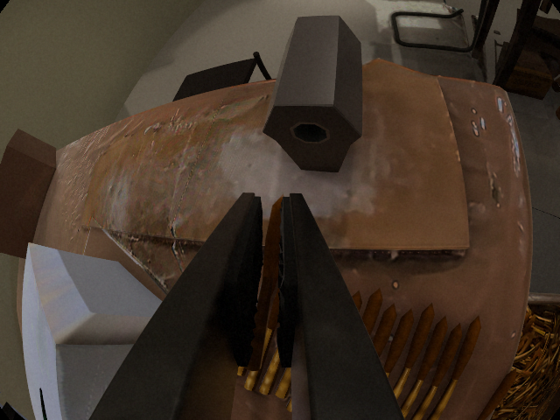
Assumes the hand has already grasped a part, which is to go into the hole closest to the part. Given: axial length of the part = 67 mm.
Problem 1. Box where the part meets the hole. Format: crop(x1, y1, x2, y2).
crop(220, 60, 430, 270)
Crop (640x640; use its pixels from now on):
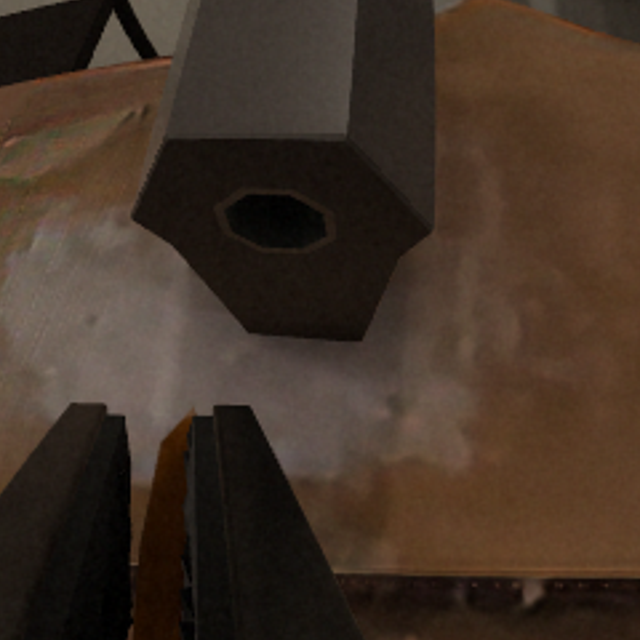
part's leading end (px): [193, 406]
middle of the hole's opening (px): [275, 222]
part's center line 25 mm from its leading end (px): [155, 616]
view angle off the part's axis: 78 degrees
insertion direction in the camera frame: [0.18, -0.96, 0.22]
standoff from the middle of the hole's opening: 21.6 mm
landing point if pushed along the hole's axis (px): [222, 248]
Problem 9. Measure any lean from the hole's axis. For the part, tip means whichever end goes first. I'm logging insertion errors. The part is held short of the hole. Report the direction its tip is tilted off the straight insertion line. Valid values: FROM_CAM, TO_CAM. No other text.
TO_CAM
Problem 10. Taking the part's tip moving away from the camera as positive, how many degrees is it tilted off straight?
-4°
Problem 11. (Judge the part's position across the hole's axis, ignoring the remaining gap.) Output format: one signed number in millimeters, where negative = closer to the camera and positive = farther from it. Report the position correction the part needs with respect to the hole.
-8.3
